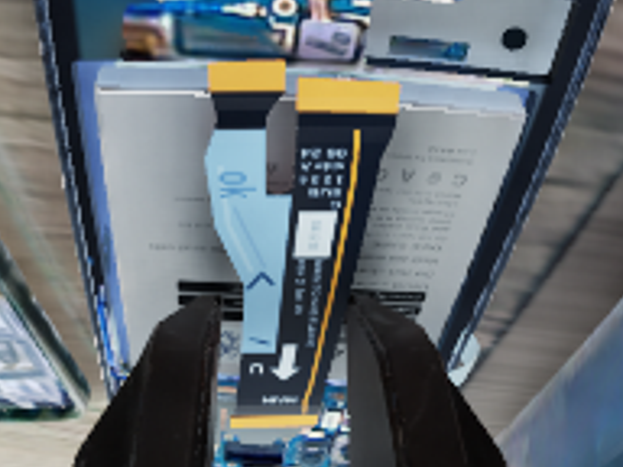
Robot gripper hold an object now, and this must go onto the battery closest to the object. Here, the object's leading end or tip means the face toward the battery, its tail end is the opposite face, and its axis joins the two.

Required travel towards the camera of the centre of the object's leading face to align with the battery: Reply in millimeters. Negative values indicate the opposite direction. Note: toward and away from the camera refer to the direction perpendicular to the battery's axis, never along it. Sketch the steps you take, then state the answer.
Leading end at (294, 295), battery at (294, 265)
Gap along the axis ≈ 2.8 mm
Pushed straight on, it lands at (294, 282)
Its miss has a component of 16.9 px further from the camera
Scale that way ≈ 3.83 px/mm
Offset = 16.9 / 3.83 = 4.4 mm
Answer: 4.4
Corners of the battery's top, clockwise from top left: (88, 86), (530, 110), (424, 381), (132, 369)
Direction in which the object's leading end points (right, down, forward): [0.02, -0.76, 0.64]
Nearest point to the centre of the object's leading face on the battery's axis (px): (295, 278)
